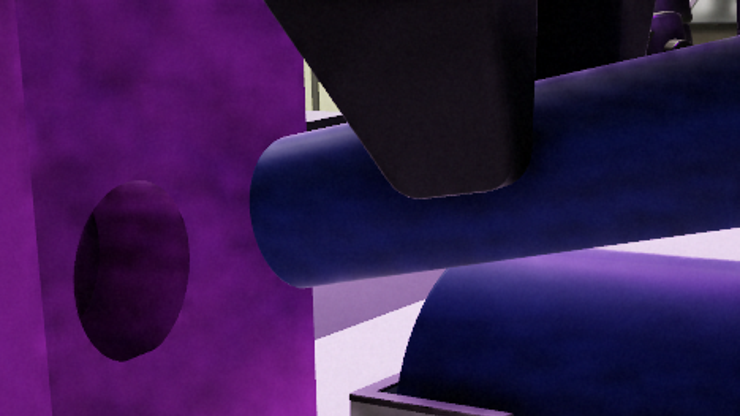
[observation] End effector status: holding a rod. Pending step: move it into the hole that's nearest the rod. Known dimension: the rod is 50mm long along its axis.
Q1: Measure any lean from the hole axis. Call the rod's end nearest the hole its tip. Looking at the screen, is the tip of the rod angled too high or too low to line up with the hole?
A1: Too low
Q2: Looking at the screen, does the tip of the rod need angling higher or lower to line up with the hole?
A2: Higher
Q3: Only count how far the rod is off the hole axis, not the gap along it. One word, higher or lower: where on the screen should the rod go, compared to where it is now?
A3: lower
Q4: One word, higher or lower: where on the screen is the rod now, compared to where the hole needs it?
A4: higher
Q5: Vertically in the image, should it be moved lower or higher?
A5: Lower
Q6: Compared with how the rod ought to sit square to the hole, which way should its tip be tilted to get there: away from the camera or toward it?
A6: Toward it
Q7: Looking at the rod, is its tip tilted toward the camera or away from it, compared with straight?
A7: away
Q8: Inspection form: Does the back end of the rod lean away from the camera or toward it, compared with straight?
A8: The back end leans 3° toward the camera.
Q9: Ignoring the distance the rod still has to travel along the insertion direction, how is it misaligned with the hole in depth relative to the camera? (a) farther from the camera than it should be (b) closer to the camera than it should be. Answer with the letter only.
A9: b
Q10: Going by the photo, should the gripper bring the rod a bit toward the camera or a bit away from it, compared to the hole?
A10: A bit away from the camera, 1.2 mm.
